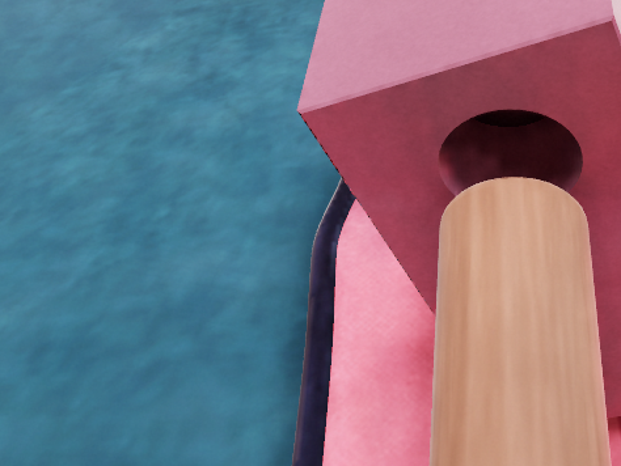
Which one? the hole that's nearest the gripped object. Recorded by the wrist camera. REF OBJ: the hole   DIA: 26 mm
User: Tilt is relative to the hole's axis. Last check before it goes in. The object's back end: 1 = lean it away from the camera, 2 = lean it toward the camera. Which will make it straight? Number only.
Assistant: 2

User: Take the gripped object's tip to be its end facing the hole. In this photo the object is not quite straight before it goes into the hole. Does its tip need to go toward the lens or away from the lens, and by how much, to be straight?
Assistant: Away from the lens, 5.0°
